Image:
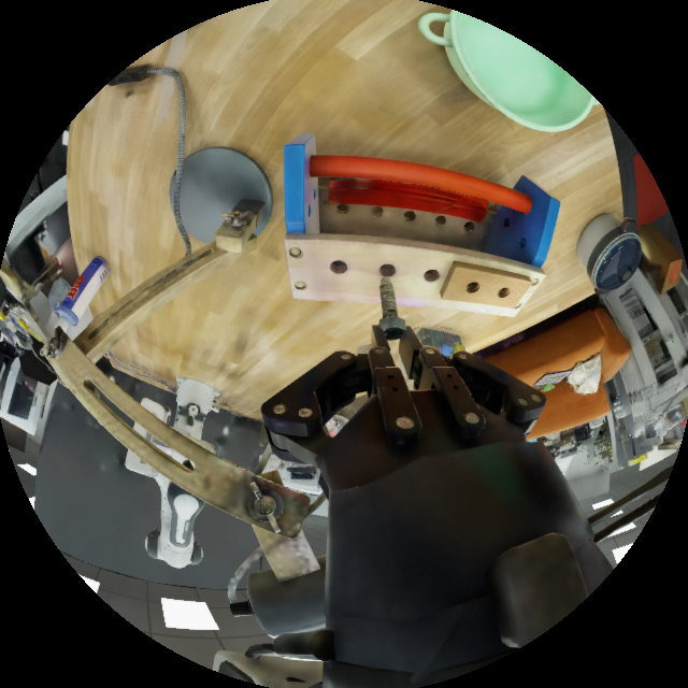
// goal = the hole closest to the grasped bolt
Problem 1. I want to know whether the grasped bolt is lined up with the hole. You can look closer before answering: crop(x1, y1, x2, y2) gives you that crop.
crop(330, 210, 440, 320)
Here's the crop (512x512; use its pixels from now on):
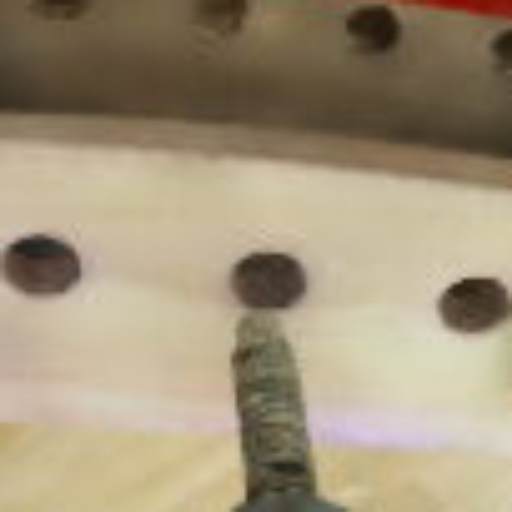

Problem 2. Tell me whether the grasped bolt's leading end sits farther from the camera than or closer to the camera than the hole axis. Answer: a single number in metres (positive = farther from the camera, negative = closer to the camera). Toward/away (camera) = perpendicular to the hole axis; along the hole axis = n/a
0.0002

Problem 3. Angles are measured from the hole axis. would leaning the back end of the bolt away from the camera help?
no

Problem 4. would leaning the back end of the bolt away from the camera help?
no

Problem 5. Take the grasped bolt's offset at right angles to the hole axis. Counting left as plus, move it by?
-2.3 mm

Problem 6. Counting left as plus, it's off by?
2.3 mm

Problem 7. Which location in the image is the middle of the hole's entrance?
[266, 282]

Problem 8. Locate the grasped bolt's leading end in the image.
[259, 325]

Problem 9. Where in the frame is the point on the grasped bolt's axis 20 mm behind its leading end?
[271, 414]

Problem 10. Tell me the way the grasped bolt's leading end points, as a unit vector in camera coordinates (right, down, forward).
[0.00, -0.88, 0.47]

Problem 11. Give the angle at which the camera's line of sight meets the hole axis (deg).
41

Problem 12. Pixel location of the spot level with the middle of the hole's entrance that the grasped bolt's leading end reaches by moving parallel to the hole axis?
[254, 284]
